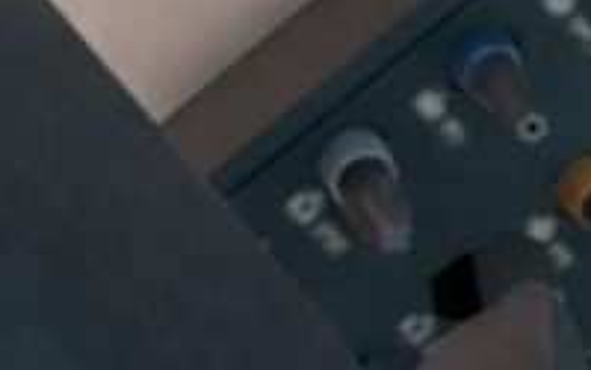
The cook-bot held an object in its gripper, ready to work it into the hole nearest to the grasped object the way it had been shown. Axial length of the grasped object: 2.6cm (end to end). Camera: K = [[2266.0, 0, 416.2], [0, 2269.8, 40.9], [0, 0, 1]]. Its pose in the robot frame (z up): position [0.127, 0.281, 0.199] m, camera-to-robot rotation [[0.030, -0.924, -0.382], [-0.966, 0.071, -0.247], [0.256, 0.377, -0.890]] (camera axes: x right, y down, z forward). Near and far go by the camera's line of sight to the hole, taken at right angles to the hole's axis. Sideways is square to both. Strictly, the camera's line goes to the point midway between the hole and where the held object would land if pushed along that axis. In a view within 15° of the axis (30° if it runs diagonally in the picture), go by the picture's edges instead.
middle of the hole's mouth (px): (468, 288)
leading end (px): (508, 259)
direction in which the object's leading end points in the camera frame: [-0.15, -0.42, 0.89]
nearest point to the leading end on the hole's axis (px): (501, 344)
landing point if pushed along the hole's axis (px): (475, 206)
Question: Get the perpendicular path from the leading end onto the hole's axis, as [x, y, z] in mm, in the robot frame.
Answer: [-8.7, 0.3, 0.0]
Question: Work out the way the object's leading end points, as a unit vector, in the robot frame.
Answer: [0.04, -0.11, -0.99]
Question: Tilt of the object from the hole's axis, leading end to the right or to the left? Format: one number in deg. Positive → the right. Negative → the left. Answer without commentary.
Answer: 6.6
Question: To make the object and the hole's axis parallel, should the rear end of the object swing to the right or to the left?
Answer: right
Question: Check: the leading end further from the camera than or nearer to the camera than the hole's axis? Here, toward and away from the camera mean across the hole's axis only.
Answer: nearer
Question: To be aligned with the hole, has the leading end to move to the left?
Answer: yes
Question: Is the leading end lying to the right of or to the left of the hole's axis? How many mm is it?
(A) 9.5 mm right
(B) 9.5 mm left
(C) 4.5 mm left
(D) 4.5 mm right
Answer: D
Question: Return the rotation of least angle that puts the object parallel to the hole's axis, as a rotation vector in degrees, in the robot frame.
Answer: [6, 3, 0]
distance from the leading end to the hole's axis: 8.7 mm
